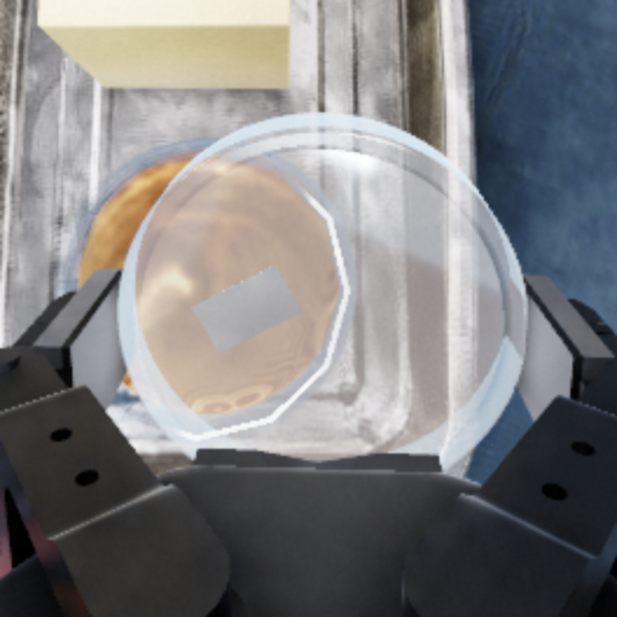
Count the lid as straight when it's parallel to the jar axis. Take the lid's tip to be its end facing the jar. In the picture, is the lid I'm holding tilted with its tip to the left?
No
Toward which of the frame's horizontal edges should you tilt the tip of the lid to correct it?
Toward the bottom edge
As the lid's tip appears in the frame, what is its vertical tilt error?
Tip tilted up
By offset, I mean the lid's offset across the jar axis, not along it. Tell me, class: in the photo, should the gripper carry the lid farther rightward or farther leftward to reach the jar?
It should carry it farther leftward.
